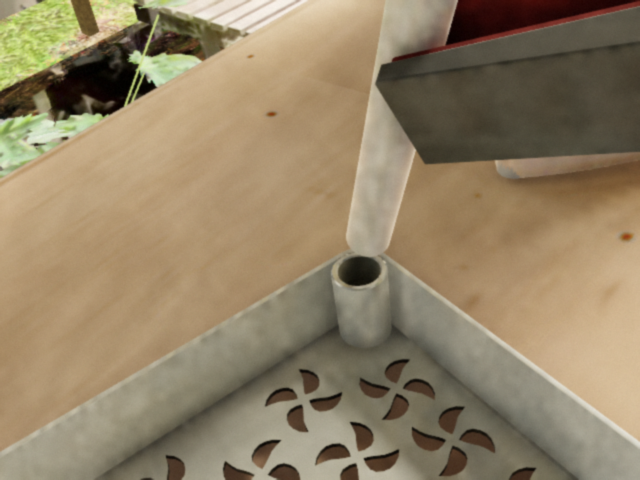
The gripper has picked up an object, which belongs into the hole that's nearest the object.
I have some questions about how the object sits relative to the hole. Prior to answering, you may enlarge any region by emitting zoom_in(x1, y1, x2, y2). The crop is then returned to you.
zoom_in(270, 90, 530, 350)
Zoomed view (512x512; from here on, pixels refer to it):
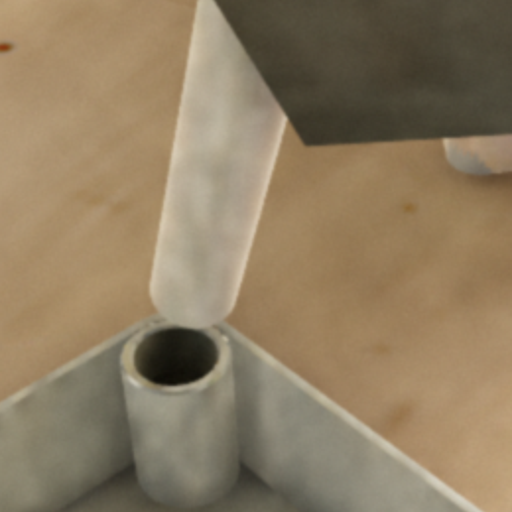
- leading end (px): (192, 291)
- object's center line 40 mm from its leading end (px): (231, 119)
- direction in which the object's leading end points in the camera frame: [-0.05, 0.49, 0.87]
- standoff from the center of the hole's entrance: 10 mm
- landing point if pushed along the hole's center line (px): (198, 346)
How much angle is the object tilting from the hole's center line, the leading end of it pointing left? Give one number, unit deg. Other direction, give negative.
8.8
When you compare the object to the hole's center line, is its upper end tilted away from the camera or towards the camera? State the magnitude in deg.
towards, 20.7°
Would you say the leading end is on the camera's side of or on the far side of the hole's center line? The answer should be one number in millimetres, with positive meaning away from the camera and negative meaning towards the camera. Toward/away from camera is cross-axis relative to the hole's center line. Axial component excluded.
1
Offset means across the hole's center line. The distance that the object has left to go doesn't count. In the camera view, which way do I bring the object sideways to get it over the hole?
To the left
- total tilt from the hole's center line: 22.4°
